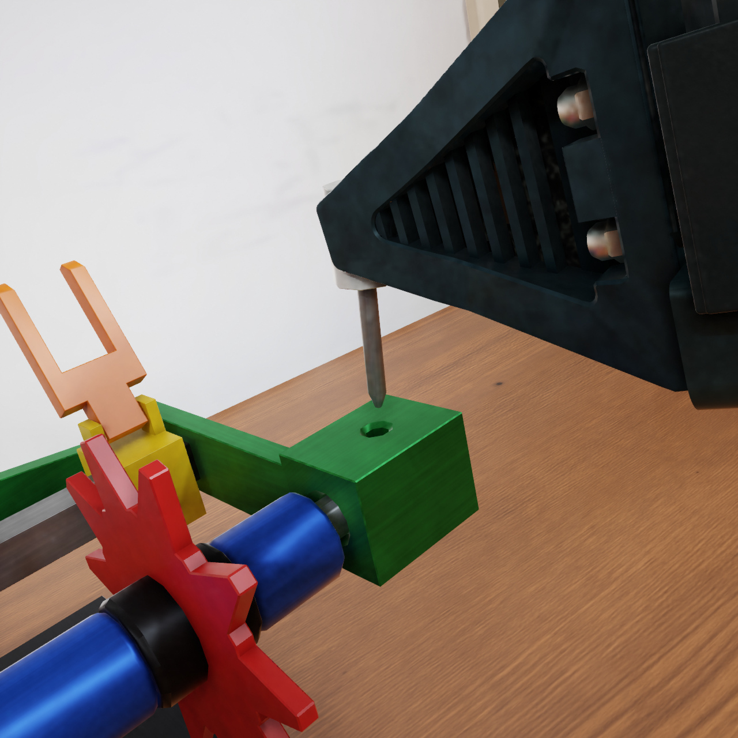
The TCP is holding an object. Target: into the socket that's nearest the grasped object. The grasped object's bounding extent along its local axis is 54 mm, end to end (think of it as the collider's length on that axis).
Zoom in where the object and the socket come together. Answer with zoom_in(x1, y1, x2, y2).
zoom_in(280, 240, 490, 450)
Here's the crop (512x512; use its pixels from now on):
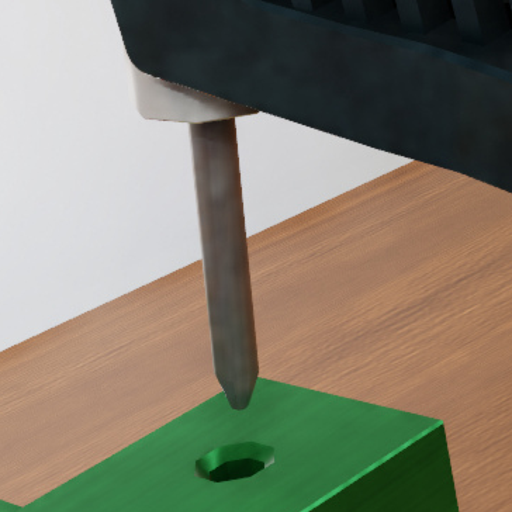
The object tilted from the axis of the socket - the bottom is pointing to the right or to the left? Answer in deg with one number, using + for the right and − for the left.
-6
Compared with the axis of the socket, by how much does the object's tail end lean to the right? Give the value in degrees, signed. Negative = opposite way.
6
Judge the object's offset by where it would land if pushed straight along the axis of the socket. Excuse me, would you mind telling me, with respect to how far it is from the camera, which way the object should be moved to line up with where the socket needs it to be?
Nearer the camera
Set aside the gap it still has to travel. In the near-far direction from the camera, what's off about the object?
It's too far from the camera.
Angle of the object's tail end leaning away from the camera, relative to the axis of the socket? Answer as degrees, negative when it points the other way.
-2
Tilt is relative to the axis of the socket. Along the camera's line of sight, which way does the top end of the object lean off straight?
Toward the camera
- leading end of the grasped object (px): (240, 407)
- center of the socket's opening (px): (234, 461)
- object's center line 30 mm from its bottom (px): (211, 120)
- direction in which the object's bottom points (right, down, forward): [0.09, 0.92, 0.39]
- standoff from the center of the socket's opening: 4.5 mm
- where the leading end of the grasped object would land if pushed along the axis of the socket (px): (248, 448)
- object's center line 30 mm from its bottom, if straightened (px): (177, 122)
